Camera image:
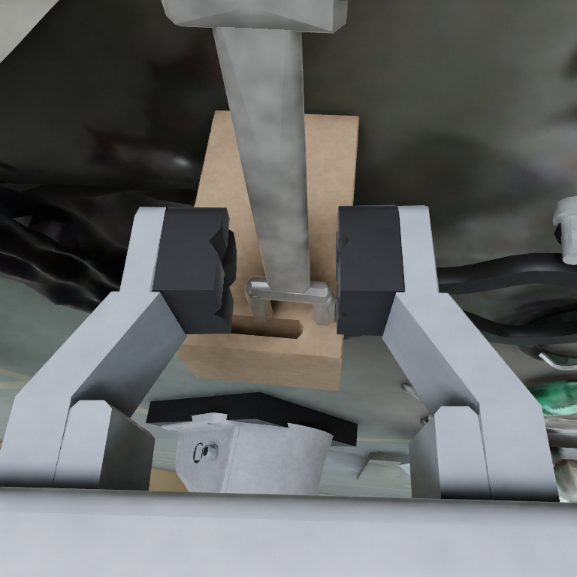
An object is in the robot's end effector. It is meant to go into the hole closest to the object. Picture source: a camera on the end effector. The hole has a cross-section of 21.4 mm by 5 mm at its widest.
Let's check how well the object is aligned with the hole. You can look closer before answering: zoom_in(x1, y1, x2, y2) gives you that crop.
zoom_in(160, 130, 440, 410)
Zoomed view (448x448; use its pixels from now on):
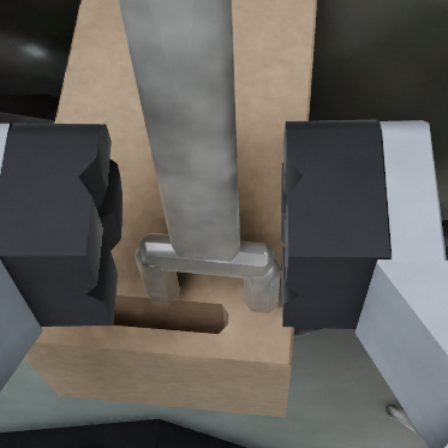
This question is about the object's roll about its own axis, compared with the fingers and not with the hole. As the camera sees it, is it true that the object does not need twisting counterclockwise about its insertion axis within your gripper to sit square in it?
No
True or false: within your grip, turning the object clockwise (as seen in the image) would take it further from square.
True
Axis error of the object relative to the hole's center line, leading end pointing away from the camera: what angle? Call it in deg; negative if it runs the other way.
0
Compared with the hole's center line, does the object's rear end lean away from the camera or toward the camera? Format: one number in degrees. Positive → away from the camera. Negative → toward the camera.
0
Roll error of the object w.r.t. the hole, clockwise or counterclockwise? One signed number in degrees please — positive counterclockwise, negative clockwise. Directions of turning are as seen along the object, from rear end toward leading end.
-1
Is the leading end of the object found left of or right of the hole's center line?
Right
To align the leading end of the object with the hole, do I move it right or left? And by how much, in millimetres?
Left, 8.3 mm
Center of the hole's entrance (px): (160, 314)
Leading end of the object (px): (212, 299)
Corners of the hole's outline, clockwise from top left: (96, 293), (229, 304), (226, 334), (90, 323)
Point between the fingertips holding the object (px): (198, 142)
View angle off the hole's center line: 21 degrees
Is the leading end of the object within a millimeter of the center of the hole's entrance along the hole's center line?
No
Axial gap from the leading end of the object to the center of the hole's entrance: 3.0 mm
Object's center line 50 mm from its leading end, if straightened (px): (183, 119)
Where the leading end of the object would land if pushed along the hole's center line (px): (213, 305)
